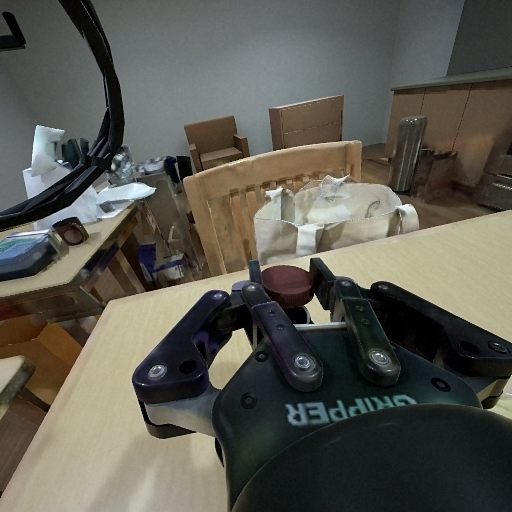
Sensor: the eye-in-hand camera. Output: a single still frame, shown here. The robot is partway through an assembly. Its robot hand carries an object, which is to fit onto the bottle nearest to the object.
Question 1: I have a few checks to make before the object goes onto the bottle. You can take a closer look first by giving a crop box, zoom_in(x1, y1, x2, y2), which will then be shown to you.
zoom_in(230, 250, 340, 360)
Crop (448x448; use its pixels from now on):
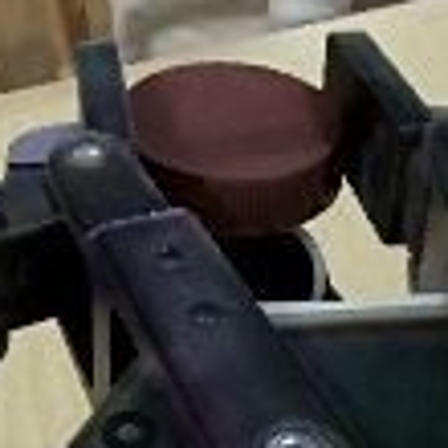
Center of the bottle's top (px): (231, 270)
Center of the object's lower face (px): (225, 164)
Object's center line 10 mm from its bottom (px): (227, 116)
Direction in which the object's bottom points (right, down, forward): [0.01, 0.90, 0.43]
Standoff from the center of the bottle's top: 21.5 mm
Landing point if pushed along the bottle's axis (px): (235, 244)

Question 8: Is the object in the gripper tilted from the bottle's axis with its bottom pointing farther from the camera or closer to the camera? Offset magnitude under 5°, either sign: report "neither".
Closer

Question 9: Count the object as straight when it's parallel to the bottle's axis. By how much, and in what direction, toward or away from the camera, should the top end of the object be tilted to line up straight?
10° toward the camera

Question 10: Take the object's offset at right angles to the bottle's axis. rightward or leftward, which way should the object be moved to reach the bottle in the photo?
leftward

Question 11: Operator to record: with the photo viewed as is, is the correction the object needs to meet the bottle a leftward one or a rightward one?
Leftward

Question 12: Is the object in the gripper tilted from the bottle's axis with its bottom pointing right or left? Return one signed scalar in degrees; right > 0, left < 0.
-8

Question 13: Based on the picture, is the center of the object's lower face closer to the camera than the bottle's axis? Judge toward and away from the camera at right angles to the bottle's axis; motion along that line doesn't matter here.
No

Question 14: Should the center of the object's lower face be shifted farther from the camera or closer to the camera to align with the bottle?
Closer
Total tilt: 13°
